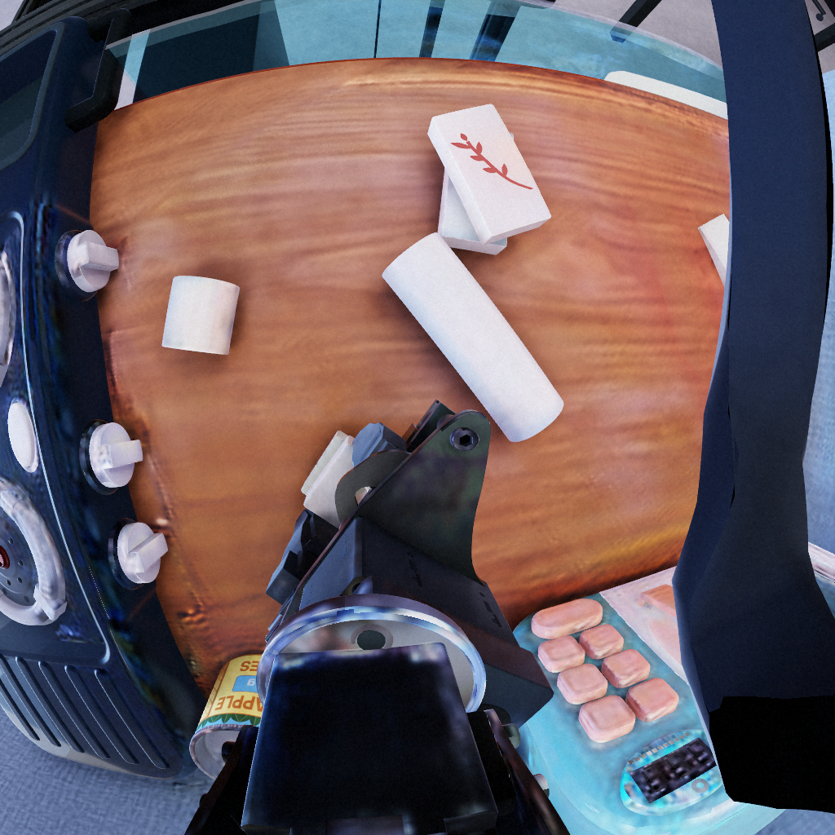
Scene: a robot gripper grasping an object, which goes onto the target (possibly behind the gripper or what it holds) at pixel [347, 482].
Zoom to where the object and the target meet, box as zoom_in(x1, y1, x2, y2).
zoom_in(270, 420, 460, 610)
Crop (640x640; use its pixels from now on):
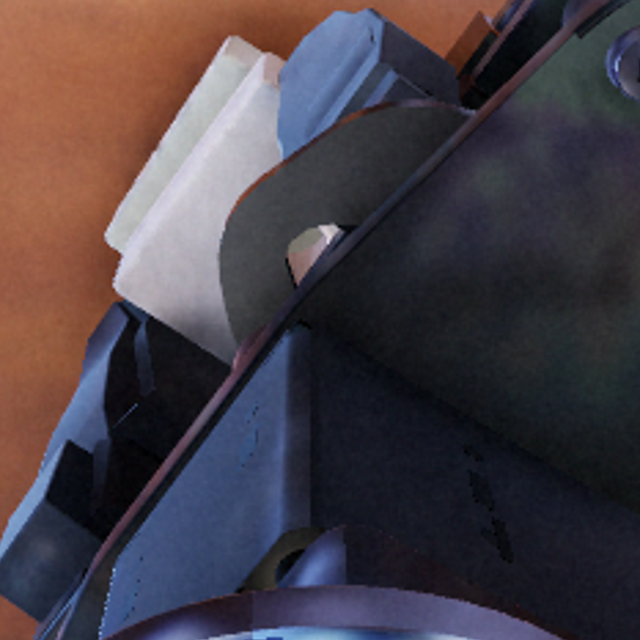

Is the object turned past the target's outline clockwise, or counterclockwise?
clockwise

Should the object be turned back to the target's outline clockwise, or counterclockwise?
counterclockwise

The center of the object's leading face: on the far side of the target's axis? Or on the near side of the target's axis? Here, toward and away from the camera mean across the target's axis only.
Near side

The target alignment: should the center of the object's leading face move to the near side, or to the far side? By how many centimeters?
0.07 cm to the far side
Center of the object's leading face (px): (291, 215)
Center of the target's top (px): (261, 212)
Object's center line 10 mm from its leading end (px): (291, 243)
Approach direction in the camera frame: [-0.11, -0.12, 0.99]
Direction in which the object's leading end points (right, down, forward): [-0.13, -0.18, 0.98]
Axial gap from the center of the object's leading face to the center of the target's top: 0.22 cm
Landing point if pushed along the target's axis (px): (292, 211)
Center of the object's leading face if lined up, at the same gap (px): (260, 216)
